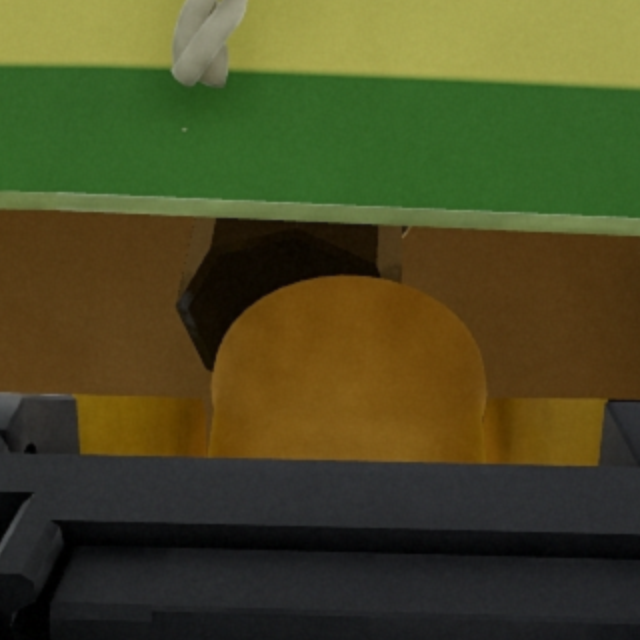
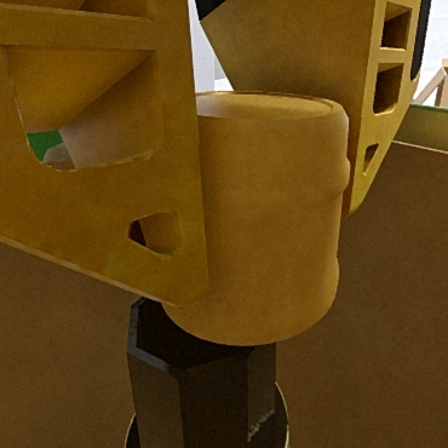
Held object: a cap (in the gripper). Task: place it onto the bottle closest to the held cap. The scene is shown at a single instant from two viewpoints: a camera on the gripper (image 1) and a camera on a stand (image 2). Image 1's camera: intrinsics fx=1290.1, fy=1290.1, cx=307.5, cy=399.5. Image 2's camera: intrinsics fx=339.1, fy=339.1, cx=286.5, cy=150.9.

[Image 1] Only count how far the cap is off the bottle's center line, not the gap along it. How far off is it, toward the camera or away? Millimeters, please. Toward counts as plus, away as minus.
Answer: -4.1 mm
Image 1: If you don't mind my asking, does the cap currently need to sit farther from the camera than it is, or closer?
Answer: closer
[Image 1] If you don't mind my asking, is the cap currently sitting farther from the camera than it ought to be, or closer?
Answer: farther
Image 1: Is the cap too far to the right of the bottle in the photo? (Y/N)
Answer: Y
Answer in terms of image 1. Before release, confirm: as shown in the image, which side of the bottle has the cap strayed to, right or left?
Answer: Right
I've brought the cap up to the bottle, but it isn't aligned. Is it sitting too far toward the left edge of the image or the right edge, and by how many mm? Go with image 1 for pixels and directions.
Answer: The right edge, 8.3 mm
